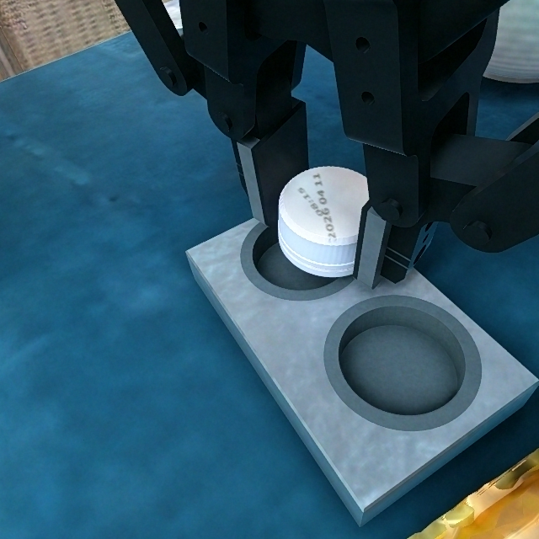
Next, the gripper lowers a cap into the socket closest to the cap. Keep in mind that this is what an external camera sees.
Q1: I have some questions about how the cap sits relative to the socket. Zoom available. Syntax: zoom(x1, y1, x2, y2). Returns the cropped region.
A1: zoom(190, 170, 480, 460)
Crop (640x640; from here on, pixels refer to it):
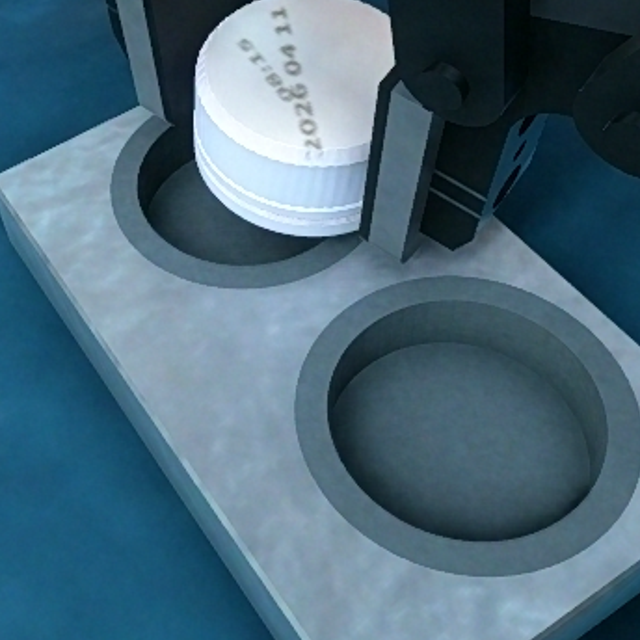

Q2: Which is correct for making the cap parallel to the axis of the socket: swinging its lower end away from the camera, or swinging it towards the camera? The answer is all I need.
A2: Towards

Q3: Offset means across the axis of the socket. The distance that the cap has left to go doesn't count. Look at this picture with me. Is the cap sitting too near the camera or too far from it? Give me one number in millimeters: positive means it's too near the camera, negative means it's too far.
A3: -0.8 mm

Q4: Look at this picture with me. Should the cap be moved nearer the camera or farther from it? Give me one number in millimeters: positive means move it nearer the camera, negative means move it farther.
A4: +0.8 mm

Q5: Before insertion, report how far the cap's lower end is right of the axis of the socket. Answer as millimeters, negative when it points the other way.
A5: 8.9

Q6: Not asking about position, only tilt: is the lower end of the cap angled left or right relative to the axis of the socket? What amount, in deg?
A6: Left, 5°

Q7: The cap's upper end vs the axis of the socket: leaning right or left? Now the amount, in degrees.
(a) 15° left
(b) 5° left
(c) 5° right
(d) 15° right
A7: c

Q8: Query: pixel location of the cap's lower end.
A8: (305, 146)

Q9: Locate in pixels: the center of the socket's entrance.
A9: (247, 177)

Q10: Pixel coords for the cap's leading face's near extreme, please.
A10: (310, 237)

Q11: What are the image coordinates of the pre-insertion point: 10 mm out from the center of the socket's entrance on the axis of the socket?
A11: (244, 130)

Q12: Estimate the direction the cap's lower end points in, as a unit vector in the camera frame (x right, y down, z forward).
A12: [0.01, 0.59, 0.81]

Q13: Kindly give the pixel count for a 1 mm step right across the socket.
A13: 6.6

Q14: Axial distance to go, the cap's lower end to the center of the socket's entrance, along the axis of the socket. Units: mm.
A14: 5.3 mm

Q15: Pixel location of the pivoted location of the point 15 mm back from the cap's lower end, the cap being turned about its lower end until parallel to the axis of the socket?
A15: (305, 70)

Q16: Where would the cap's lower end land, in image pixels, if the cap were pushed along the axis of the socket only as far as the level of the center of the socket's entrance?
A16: (305, 171)
